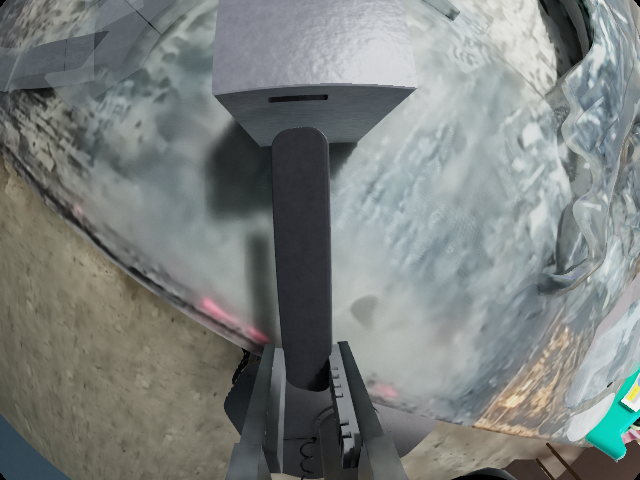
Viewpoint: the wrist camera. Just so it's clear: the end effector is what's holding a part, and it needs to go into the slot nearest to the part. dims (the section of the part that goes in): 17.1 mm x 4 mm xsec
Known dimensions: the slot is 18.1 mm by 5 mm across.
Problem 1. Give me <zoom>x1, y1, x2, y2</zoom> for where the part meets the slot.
<zoom>160, 60, 430, 330</zoom>
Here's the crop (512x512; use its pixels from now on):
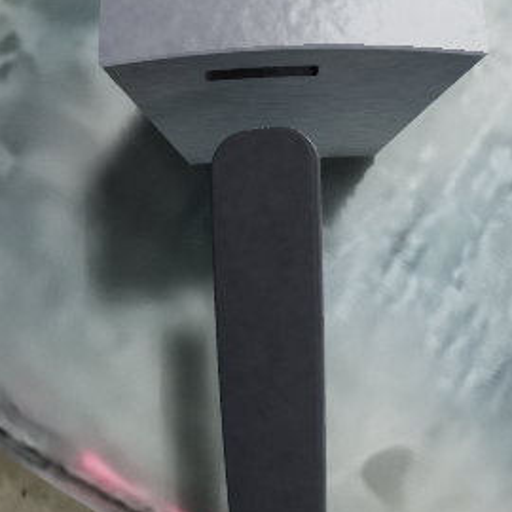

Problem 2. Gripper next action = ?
Turn the part 19.1 deg clockwise, as seen from its tail end. Then guide it straight in.

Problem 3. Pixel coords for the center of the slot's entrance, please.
(261, 72)

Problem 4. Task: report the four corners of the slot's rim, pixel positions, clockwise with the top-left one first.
(202, 71), (320, 65), (317, 75), (206, 81)

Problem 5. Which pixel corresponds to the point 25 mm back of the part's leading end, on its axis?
(267, 289)

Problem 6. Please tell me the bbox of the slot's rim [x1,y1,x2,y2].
[202, 65, 320, 81]

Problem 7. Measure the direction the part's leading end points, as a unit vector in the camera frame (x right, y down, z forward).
[-0.02, -0.99, -0.17]

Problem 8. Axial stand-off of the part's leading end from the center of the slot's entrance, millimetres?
9.7 mm

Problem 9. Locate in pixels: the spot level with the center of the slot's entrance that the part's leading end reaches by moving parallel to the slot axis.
(261, 71)
